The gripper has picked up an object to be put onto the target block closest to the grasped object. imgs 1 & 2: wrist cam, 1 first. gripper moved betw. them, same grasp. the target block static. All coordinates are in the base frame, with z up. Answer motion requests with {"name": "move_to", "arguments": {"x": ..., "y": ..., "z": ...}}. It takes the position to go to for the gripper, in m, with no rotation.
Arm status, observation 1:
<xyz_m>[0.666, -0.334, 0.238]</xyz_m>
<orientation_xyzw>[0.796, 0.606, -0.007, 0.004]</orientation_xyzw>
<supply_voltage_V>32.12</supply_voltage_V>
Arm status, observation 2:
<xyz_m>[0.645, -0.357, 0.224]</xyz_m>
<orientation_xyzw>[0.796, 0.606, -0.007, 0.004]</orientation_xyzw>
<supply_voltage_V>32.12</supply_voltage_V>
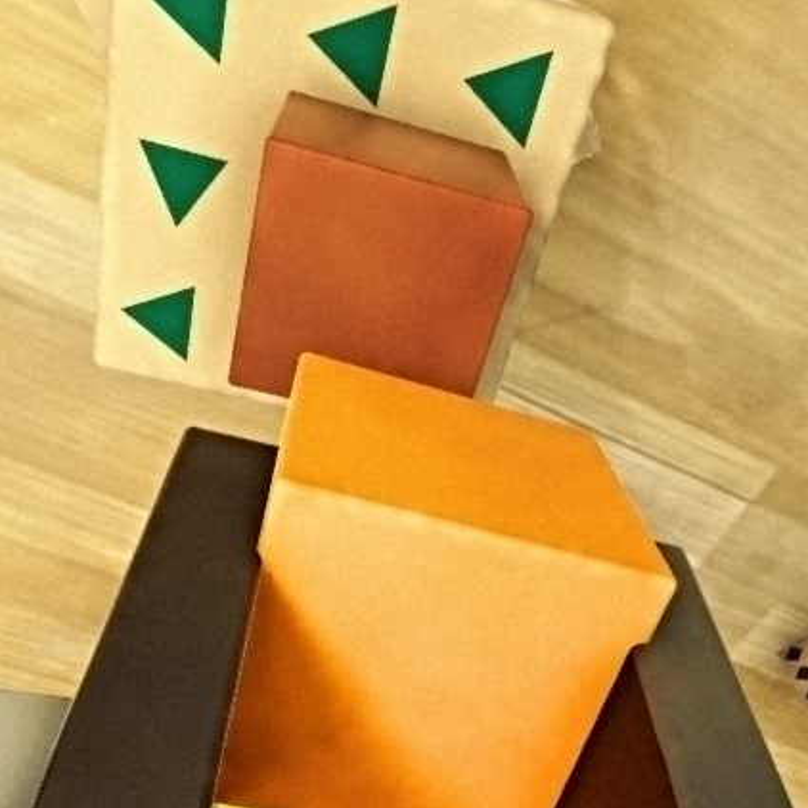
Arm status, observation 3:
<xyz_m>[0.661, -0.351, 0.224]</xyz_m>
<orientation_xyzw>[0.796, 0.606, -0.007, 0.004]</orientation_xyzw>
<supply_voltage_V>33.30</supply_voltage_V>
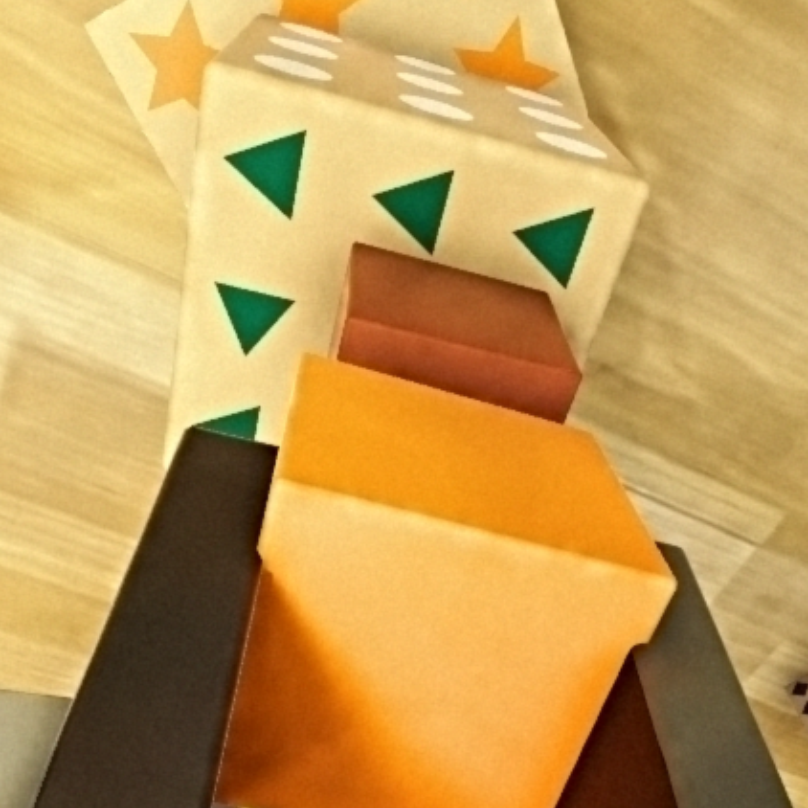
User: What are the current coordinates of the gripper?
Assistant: [0.661, -0.351, 0.224]
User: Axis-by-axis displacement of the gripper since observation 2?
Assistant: [0.016, 0.006, 0.000]
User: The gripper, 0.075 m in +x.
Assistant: {"name": "move_to", "arguments": {"x": 0.736, "y": -0.351, "z": 0.224}}
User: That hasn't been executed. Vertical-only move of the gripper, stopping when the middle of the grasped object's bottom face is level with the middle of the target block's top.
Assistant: {"name": "move_to", "arguments": {"x": 0.661, "y": -0.351, "z": 0.203}}
